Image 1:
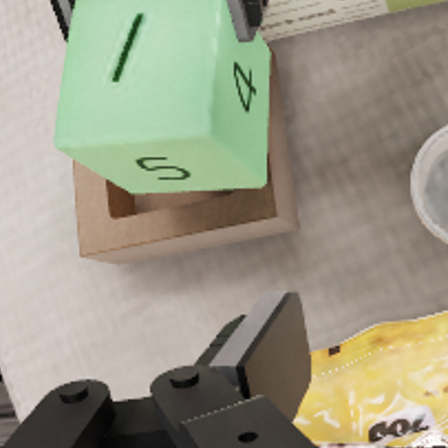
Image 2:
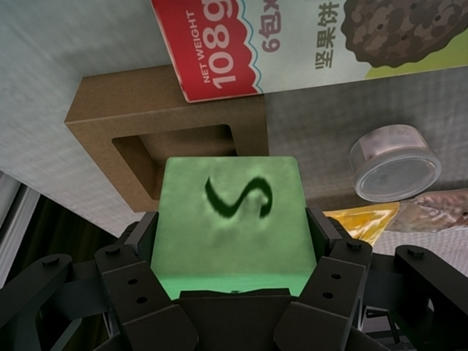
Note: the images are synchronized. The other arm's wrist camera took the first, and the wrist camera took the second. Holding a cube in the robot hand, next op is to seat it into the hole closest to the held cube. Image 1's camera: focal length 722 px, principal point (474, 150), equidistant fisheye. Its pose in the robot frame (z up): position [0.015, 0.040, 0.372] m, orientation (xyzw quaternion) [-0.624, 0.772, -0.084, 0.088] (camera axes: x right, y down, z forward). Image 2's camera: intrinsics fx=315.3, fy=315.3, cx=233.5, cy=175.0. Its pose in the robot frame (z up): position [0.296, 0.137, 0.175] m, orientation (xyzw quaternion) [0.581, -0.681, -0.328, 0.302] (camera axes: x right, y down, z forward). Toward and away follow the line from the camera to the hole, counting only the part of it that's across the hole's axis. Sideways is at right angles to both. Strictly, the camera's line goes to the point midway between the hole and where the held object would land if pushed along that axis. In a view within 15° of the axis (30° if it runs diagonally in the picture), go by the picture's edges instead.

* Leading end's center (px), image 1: (199, 121)
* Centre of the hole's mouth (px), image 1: (162, 140)
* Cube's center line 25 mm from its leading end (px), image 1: (178, 101)
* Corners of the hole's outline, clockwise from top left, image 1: (99, 93), (220, 61), (234, 193), (107, 221)
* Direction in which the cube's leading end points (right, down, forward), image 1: [0.05, 0.32, 0.95]
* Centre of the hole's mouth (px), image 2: (185, 167)
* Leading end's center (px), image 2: (232, 194)
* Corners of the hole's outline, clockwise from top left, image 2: (109, 138), (231, 123), (245, 191), (151, 201)
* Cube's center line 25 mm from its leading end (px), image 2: (233, 228)
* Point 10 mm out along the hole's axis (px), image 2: (184, 179)
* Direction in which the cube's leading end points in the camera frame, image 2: [-0.02, -0.75, 0.67]
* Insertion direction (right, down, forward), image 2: [-0.03, -0.80, 0.60]
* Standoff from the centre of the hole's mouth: 23 mm
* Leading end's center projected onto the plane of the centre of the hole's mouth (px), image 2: (231, 165)
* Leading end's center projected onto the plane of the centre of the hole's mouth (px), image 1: (217, 133)

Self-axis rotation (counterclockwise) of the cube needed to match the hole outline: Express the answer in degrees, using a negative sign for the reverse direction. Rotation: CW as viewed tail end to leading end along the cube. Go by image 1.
9

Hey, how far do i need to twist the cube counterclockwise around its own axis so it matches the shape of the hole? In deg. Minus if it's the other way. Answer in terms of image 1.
9

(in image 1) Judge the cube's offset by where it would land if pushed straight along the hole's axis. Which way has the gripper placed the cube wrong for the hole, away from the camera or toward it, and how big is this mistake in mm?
Toward the camera, 25 mm.

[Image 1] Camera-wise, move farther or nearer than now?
Farther

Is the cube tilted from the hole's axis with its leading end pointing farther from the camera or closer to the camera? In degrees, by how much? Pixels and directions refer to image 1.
3° closer

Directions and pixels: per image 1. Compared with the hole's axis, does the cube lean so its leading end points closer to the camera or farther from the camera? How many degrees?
3° closer

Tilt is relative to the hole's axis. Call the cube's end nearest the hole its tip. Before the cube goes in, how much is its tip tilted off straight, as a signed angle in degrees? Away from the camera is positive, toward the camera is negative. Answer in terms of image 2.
+5°

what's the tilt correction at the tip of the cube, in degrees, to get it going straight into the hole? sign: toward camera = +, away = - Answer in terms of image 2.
+5°
